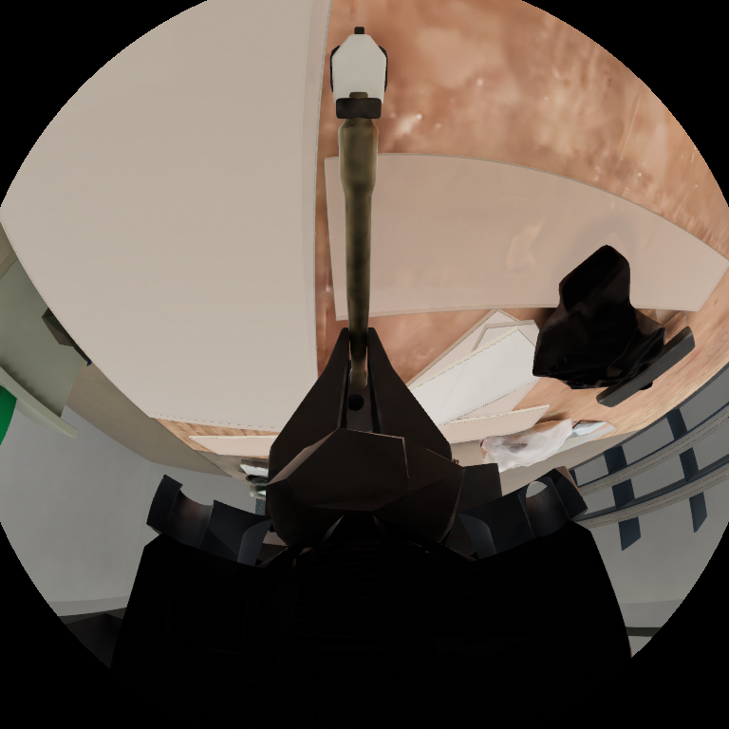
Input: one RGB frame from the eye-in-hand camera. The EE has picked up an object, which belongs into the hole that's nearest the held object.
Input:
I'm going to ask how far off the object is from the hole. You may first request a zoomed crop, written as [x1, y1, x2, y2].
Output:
[300, 330, 400, 430]
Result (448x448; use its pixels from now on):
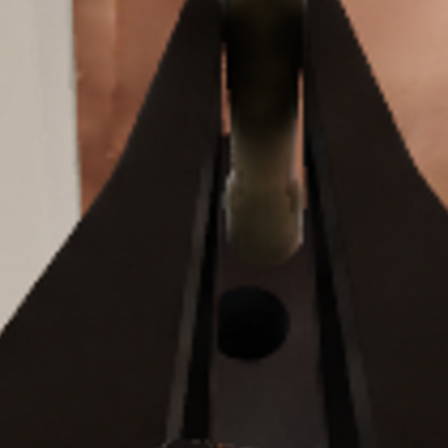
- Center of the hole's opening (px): (247, 323)
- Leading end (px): (264, 237)
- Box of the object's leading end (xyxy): [227, 207, 302, 269]
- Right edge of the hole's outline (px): (289, 323)
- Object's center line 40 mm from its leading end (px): (262, 27)
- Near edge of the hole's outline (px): (247, 361)
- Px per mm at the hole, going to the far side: 6.1
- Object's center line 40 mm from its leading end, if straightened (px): (268, 44)
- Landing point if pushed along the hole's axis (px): (263, 307)
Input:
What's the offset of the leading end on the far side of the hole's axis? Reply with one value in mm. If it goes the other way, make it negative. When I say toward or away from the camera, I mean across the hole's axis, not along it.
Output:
2.6
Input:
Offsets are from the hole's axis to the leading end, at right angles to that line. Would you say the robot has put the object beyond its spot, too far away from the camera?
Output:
Yes
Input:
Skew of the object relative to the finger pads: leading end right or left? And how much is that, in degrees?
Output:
0°
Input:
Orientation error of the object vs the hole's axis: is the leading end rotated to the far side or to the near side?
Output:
Near side
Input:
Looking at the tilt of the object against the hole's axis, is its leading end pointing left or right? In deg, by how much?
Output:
Right, 1°
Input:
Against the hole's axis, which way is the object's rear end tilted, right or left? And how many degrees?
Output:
Left, 1°
